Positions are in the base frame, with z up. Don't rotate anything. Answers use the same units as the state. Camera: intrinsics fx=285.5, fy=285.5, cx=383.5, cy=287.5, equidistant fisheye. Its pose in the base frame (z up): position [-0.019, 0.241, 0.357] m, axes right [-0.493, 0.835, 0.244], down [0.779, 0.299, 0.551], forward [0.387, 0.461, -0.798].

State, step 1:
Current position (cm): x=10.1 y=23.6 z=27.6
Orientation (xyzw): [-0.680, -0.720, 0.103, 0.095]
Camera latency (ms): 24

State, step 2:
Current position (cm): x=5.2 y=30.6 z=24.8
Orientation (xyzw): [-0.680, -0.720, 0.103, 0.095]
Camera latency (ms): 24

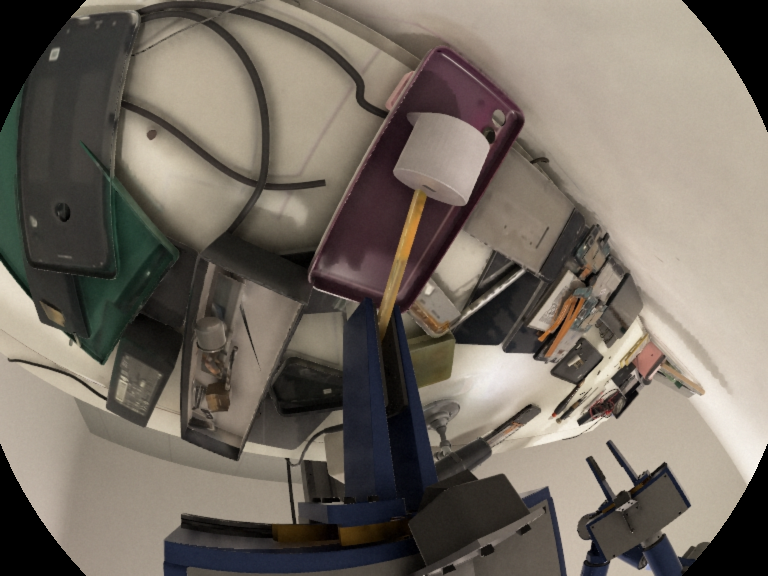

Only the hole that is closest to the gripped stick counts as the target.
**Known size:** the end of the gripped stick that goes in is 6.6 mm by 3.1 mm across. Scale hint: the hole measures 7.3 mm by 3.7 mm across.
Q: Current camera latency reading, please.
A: 24 ms

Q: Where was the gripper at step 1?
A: x=10.1 y=23.6 z=27.6

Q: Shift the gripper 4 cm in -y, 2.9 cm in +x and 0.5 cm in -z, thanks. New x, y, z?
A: x=8.1 y=26.6 z=24.3
